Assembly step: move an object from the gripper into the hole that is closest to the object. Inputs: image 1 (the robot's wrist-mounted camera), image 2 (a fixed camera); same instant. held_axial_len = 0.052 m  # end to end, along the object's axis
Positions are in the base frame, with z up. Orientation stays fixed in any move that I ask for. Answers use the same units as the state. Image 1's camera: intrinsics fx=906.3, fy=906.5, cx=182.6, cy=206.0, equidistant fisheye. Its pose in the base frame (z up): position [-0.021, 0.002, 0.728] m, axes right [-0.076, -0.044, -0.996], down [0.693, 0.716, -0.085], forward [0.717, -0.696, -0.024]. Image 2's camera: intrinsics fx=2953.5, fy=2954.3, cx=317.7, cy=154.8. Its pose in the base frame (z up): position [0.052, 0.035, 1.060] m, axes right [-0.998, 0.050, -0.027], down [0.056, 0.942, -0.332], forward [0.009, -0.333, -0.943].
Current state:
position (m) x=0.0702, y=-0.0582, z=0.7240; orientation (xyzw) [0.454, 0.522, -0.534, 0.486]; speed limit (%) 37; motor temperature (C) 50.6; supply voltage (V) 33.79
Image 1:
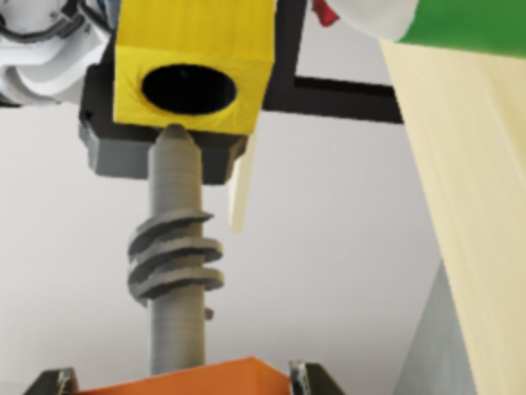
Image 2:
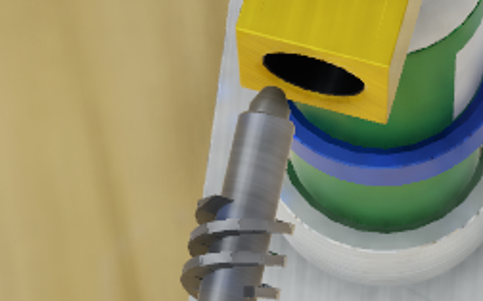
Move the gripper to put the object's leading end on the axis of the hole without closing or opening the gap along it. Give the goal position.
x=0.0665, y=-0.0570, z=0.7226
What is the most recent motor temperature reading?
50.6 C
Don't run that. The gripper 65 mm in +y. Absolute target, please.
x=0.0702, y=0.0068, z=0.7240
